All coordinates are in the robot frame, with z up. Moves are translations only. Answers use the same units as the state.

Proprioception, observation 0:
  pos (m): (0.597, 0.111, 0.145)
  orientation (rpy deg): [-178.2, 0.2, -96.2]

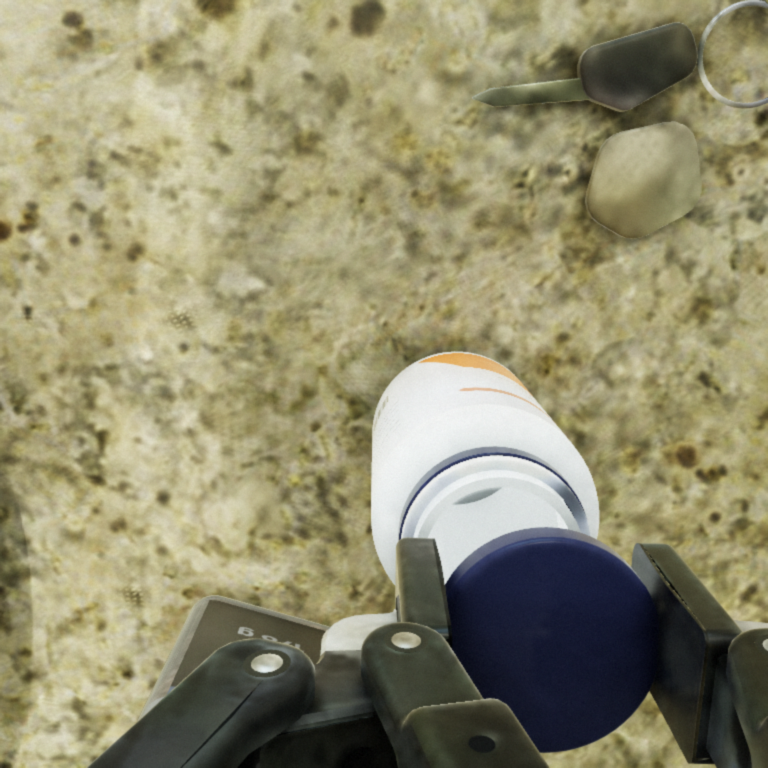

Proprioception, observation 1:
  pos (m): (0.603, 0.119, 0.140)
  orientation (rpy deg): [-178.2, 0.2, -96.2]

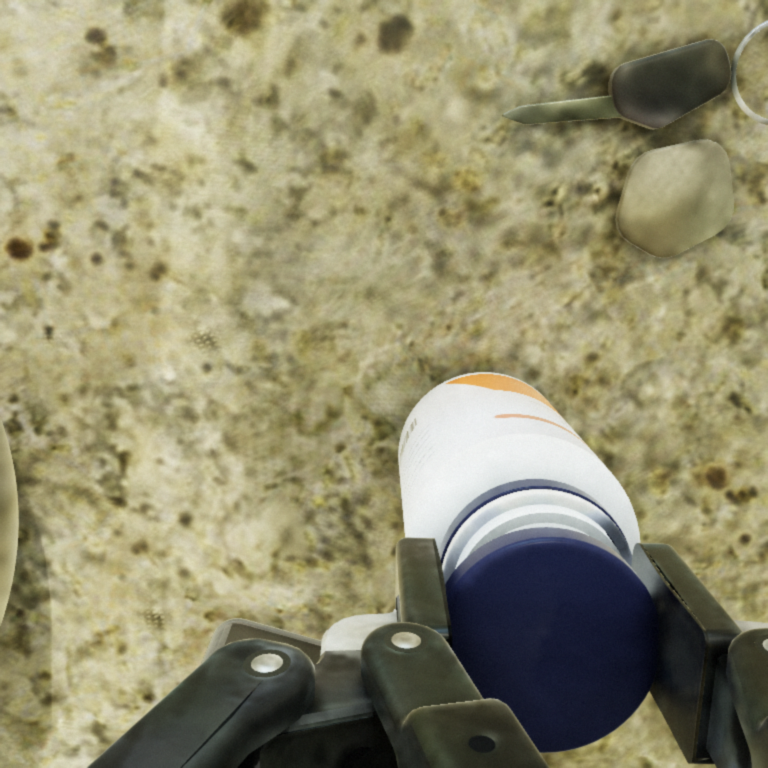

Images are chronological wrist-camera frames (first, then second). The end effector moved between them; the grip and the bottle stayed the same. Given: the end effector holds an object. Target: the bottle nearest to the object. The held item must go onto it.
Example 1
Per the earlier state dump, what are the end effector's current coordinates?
(0.603, 0.119, 0.140)

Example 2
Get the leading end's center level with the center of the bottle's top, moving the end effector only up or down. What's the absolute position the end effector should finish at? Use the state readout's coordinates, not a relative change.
(0.603, 0.119, 0.127)

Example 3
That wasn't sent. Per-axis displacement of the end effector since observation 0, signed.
(0.006, 0.008, -0.005)
